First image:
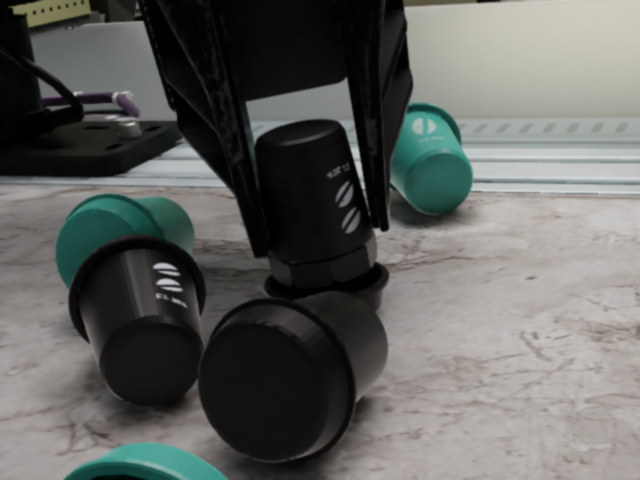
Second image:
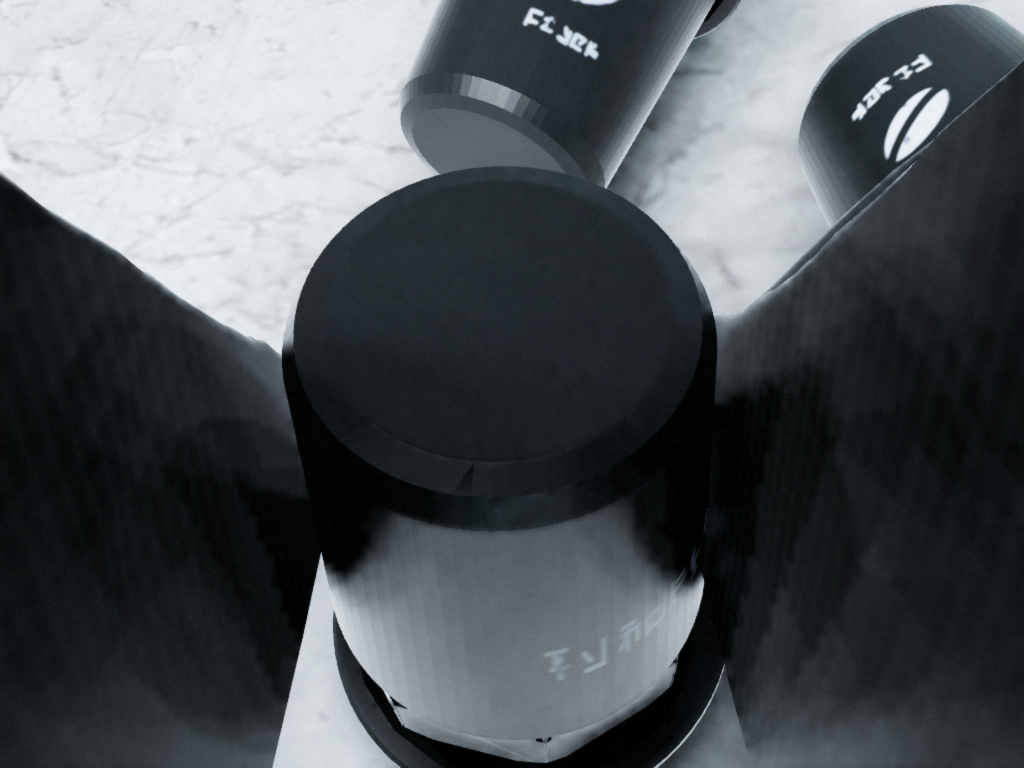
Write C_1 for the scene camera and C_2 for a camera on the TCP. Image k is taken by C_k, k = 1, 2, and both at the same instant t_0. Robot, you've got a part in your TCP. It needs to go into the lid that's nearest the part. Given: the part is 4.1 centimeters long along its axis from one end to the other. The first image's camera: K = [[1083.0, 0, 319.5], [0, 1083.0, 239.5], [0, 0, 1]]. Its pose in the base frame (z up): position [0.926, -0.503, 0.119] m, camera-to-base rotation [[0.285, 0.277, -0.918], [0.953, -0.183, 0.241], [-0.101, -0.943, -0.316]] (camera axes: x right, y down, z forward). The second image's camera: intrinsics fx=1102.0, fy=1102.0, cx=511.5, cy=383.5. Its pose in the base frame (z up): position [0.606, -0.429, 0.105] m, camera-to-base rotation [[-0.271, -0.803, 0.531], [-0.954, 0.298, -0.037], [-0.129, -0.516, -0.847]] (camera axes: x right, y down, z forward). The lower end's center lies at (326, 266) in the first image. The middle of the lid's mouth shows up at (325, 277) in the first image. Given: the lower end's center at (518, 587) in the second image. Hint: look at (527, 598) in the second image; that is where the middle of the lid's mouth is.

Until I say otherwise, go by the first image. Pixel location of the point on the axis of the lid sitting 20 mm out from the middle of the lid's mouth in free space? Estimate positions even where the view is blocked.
(318, 211)

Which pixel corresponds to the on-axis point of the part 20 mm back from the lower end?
(312, 201)

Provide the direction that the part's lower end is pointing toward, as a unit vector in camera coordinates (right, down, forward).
[0.19, 0.92, 0.34]

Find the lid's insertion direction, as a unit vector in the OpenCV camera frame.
[0.10, 0.94, 0.32]

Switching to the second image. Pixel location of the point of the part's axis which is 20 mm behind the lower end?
(510, 481)

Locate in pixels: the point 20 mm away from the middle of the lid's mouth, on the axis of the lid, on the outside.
(496, 505)

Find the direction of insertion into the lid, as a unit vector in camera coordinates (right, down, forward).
[0.13, 0.52, 0.85]

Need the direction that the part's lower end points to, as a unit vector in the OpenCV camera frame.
[0.04, 0.55, 0.84]

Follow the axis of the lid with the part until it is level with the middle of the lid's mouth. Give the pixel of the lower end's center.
(523, 600)

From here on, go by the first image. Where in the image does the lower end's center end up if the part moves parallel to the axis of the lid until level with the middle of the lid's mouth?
(327, 277)

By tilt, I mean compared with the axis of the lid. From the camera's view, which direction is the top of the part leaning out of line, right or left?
Left

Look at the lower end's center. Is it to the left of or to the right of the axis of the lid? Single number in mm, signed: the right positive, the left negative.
0.4

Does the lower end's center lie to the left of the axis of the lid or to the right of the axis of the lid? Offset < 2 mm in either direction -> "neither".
neither

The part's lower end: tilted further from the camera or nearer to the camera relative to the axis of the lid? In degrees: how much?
1.6 degrees further

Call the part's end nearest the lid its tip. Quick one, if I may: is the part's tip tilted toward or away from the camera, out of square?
Away
